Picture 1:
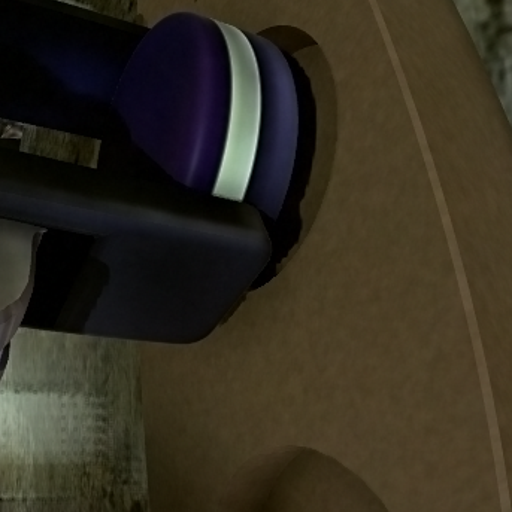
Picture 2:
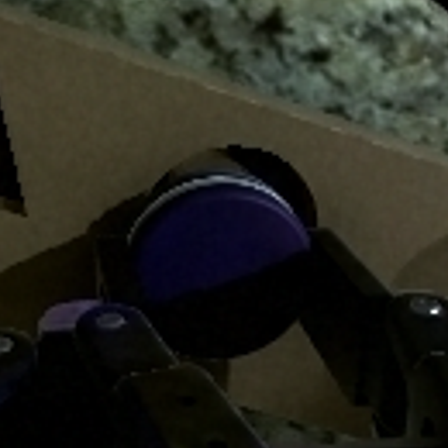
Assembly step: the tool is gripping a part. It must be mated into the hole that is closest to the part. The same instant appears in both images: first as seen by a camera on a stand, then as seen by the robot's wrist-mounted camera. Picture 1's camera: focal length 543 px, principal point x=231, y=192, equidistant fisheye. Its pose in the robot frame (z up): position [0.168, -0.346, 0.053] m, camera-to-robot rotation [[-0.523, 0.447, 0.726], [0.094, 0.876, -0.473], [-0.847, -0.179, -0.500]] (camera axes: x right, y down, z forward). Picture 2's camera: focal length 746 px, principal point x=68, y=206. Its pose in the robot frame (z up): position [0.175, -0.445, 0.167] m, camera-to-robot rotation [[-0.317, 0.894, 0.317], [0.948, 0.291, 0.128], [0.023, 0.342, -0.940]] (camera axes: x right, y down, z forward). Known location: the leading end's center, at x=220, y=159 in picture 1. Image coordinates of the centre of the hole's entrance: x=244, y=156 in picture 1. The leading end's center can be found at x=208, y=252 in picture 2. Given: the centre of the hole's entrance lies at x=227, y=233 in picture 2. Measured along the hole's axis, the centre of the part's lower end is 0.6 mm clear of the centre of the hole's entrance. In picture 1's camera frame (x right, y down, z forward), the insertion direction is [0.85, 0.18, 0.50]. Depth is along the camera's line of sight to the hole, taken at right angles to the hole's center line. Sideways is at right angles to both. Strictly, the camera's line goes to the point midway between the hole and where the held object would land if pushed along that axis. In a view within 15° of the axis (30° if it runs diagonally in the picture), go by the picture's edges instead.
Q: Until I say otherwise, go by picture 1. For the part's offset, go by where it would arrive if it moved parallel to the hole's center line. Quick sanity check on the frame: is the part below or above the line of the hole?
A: Below
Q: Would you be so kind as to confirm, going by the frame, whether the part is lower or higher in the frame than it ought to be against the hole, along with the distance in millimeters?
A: Lower, 1 mm
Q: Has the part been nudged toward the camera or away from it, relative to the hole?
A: Away from it
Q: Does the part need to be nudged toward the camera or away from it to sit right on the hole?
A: Toward it
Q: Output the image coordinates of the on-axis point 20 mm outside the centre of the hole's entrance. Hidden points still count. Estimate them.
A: x=116, y=124
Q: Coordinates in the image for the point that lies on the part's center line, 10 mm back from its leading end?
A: x=162, y=145
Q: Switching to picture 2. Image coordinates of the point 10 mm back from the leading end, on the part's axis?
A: x=217, y=271
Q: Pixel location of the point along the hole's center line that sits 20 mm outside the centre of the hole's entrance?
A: x=249, y=271
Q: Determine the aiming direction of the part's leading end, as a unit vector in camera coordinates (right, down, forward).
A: [-0.02, -0.34, 0.94]
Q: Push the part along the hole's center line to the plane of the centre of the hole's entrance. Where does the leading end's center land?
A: x=207, y=251
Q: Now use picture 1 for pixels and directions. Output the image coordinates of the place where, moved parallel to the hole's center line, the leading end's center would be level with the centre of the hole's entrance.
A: x=223, y=159
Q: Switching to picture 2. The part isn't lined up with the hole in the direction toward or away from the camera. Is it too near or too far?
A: Too far
